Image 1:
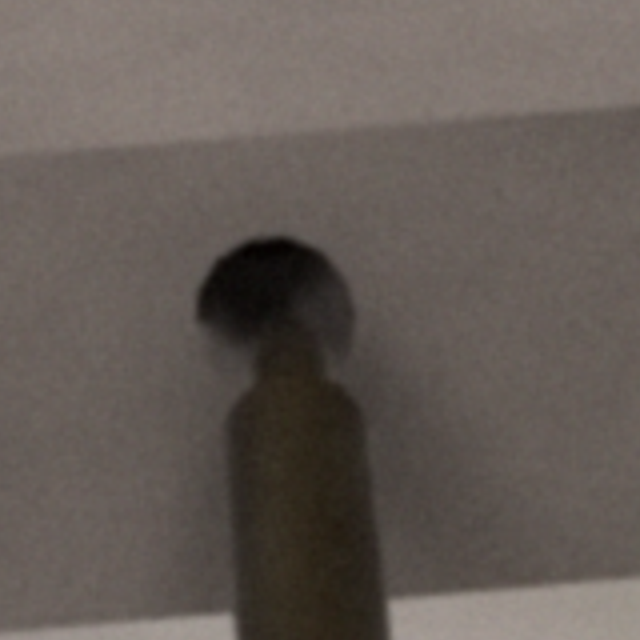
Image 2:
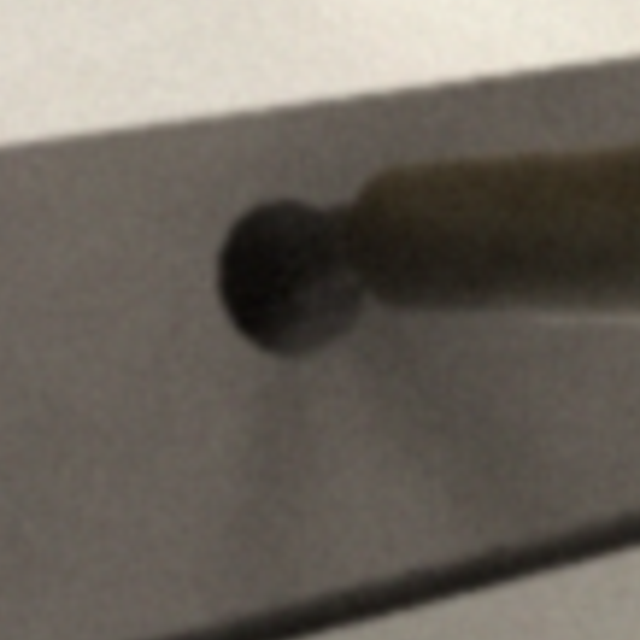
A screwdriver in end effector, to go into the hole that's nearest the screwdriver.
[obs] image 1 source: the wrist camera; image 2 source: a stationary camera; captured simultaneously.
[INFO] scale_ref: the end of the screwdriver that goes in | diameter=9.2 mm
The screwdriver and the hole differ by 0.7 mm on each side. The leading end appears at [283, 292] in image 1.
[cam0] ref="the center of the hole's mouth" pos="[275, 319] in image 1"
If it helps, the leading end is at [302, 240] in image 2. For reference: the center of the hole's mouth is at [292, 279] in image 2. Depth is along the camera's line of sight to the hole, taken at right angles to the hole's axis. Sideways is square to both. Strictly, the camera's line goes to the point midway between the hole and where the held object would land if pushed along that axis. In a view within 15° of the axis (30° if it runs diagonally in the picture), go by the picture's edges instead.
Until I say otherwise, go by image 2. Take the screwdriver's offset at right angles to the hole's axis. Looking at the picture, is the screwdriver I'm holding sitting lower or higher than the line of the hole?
higher
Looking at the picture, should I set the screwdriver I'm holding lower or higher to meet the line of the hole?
lower
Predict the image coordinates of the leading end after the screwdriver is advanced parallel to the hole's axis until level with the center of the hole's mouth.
[294, 244]
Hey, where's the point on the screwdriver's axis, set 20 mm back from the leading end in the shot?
[456, 237]
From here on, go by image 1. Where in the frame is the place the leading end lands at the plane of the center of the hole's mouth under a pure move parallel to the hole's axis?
[282, 284]
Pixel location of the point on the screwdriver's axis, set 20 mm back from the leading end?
[300, 491]
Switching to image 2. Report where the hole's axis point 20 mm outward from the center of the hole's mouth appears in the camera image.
[437, 219]
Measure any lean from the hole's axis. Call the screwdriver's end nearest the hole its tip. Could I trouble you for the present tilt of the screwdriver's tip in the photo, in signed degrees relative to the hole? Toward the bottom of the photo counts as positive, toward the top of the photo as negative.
-9.8°
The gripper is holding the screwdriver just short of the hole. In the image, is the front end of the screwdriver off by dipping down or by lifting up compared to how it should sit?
up
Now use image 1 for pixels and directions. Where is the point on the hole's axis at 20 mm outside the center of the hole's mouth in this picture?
[291, 463]
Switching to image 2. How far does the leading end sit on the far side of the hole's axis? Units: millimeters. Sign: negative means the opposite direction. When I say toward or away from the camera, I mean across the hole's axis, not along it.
1.1
